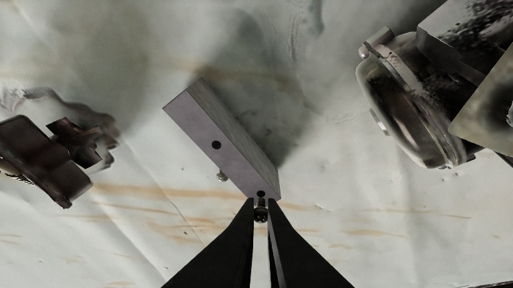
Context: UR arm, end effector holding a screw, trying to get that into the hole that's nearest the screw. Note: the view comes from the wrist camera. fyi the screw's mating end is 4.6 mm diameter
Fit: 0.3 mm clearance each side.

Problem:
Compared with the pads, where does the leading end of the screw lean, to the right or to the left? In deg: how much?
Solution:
0 deg
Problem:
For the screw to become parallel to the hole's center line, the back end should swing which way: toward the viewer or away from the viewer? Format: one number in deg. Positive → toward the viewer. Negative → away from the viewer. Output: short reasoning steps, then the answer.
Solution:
Leading end at (261, 200)
10 mm back along its center line: (260, 212)
If it were straight, that would be at (261, 213)
The difference has a component of 0.6 px toward the viewer
At about 1.38 px/mm, that's 0.6 / 1.38 = 0.4 mm
Its back end leans asin(0.4 / 10) = 2° that way, so its leading end points away from the viewer
Final answer: -2
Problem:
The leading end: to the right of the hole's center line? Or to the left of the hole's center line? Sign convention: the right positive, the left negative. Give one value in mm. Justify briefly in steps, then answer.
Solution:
Leading end at (261, 200), hole at (260, 193)
Gap along the axis ≈ 7.5 mm
Pushed straight in, it lands at (261, 191)
Its miss has a component of 0.1 px to the right
Scale that way ≈ 1.65 px/mm
Offset = 0.1 / 1.65 = 0.1 mm
Final answer: 0.1
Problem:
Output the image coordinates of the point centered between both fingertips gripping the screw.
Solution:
(260, 207)
